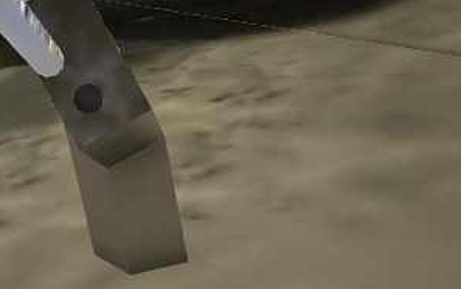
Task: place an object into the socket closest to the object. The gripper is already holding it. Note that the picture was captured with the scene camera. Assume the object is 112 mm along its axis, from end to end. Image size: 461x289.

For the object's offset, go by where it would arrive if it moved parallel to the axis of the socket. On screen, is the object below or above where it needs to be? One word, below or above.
above
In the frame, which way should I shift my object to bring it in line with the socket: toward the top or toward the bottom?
bottom
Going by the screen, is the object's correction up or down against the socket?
The correction is down on the screen.
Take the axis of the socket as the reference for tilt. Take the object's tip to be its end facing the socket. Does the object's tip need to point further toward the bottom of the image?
No
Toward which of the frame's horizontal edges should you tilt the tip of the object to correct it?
Toward the top edge
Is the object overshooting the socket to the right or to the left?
left
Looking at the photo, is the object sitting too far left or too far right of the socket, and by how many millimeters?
Too far left, 3.1 mm
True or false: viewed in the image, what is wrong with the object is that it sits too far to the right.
False
